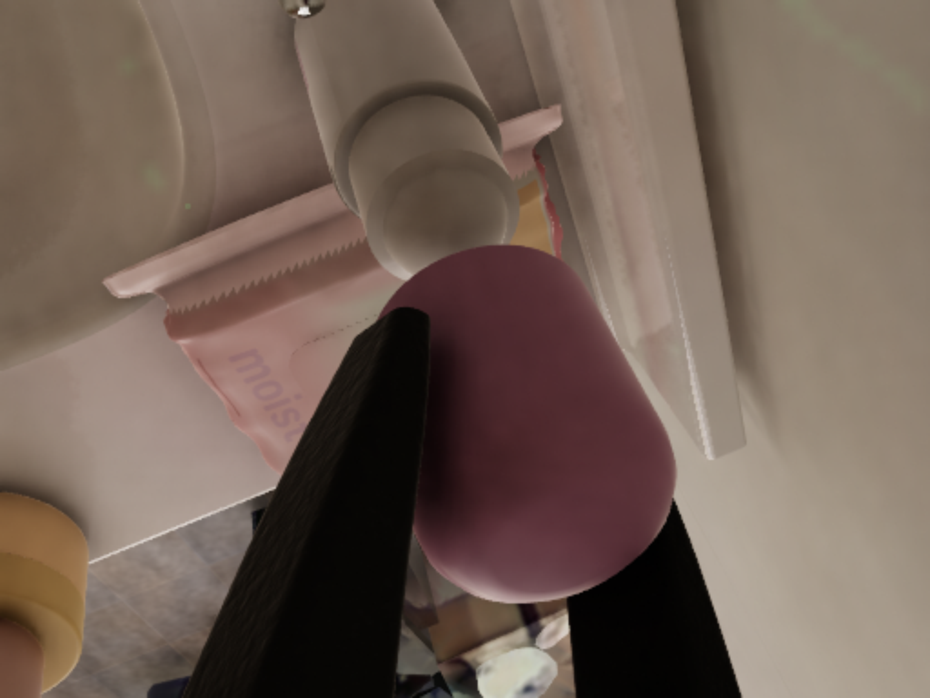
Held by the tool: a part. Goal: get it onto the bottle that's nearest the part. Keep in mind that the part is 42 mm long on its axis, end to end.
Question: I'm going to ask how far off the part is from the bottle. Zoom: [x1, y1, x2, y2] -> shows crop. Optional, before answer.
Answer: [220, 90, 670, 540]
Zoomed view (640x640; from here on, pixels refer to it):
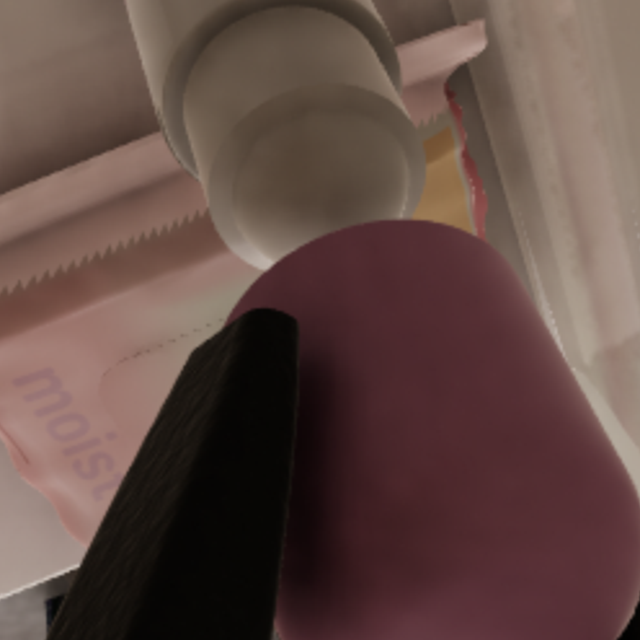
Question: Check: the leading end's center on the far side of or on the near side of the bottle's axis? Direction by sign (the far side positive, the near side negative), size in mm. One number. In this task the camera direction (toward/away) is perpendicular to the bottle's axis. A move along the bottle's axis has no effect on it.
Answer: -3
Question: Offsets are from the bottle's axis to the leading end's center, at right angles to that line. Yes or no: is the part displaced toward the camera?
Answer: Yes
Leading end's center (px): x=374, y=357
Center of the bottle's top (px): x=337, y=231
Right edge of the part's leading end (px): x=526, y=294
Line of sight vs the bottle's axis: 36°
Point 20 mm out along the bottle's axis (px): x=375, y=325
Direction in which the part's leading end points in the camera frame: [-0.24, -0.62, 0.75]
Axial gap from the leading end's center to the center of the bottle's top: 29 mm
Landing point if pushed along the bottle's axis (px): x=318, y=216
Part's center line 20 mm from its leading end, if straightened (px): x=422, y=481
